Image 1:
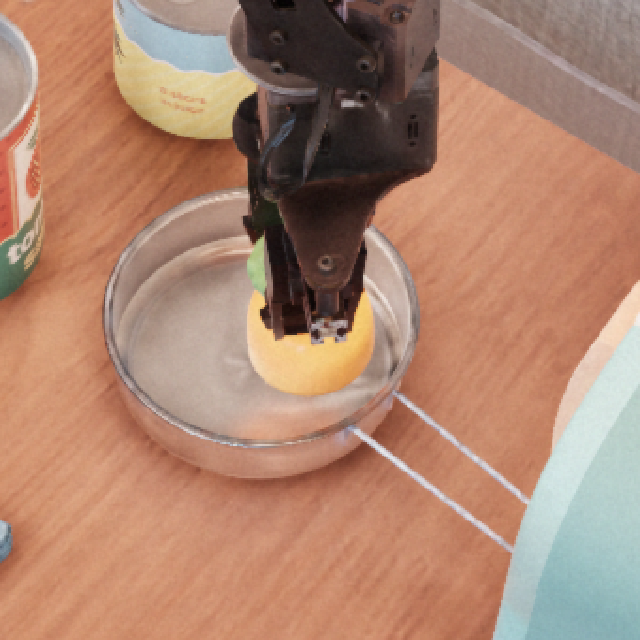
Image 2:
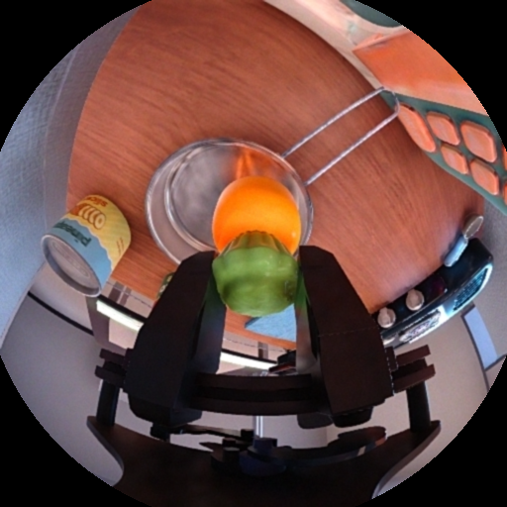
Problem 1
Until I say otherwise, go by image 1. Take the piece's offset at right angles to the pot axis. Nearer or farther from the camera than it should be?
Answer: nearer
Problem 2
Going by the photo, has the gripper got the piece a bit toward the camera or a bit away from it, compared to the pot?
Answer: A bit toward the camera, 16 mm.
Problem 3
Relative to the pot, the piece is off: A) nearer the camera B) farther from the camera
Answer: A
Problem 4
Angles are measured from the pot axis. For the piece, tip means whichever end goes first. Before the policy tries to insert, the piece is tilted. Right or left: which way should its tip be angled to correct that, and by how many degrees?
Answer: Left, 5 degrees
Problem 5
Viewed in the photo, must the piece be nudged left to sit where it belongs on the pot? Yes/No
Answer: Yes
